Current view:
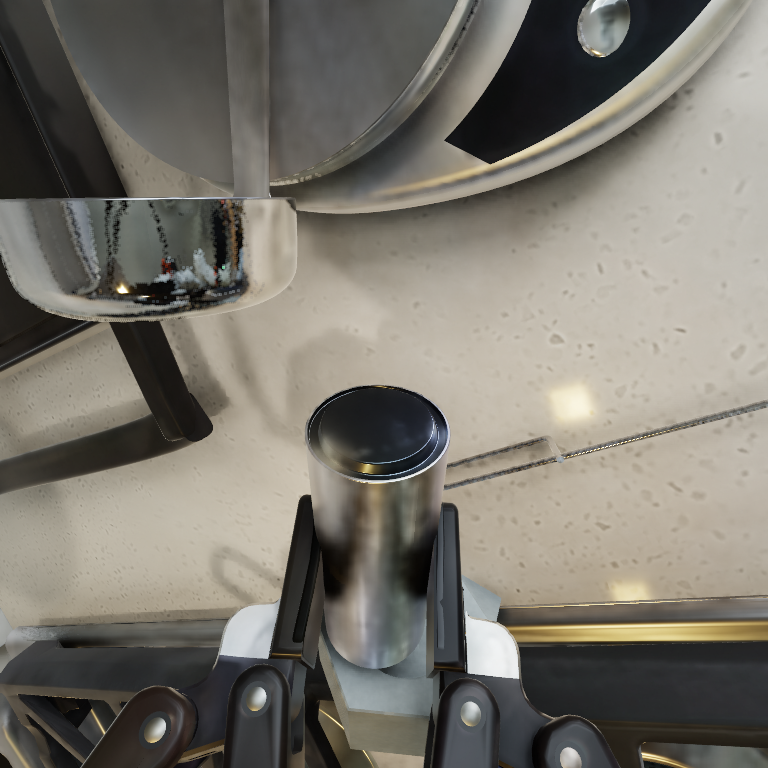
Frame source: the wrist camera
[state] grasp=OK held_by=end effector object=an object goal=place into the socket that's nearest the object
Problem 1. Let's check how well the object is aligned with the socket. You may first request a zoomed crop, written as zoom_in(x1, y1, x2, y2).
zoom_in(110, 318, 560, 768)
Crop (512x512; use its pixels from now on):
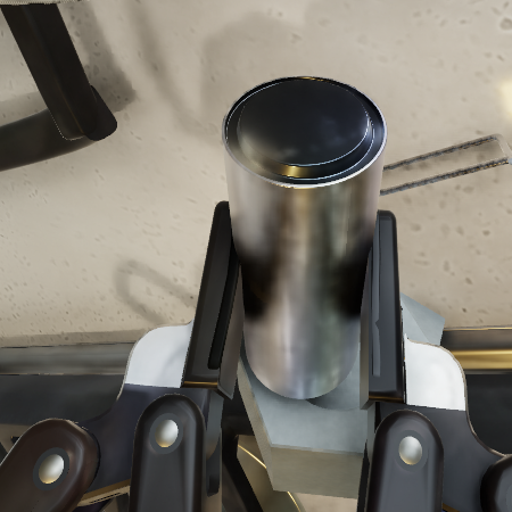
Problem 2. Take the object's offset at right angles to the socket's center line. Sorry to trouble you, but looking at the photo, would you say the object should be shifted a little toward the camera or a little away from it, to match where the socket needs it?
away
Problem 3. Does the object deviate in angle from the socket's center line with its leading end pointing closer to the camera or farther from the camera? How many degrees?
1° farther
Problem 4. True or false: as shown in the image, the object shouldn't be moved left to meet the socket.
True
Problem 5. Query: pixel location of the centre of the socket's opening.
x=335, y=348
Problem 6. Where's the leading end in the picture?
x=301, y=338
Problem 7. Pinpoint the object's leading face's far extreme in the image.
x=305, y=287
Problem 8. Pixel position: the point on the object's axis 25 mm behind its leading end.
x=302, y=286
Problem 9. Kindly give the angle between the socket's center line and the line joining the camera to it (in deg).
27
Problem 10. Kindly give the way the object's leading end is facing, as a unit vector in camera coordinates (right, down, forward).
[-0.02, 0.80, 0.60]
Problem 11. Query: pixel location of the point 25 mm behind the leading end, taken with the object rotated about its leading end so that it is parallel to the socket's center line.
x=302, y=285
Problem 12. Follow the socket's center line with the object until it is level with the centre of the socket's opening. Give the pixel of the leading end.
x=301, y=348
